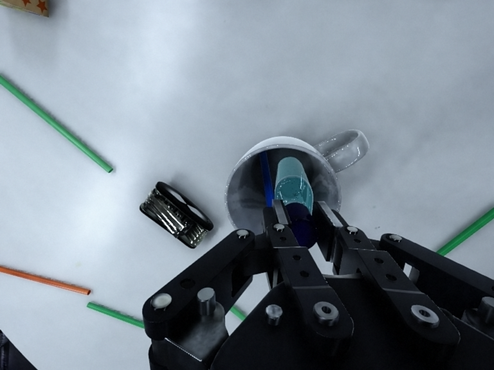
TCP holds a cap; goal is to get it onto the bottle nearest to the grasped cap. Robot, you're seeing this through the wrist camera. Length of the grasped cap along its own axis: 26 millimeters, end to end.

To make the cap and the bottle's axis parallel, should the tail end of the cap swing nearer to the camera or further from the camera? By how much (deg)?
Nearer, 2°

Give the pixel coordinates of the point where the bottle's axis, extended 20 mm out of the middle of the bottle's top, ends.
(295, 220)

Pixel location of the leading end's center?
(294, 216)

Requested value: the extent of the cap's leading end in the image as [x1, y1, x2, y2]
[278, 202, 310, 230]

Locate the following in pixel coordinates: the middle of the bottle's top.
(294, 209)

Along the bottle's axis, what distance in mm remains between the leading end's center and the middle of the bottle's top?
19.3 mm

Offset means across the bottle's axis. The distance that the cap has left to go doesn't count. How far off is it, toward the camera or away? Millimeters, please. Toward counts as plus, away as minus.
+2.9 mm

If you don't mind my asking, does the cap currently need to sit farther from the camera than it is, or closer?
farther

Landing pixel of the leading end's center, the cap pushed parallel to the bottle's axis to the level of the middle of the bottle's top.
(293, 205)

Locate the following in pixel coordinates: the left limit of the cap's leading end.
(278, 218)

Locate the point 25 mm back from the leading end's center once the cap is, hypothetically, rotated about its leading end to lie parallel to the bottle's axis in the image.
(296, 233)

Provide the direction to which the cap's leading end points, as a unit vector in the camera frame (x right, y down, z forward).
[0.06, -0.34, 0.94]

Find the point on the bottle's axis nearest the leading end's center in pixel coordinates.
(295, 220)

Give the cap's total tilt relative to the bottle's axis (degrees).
5°
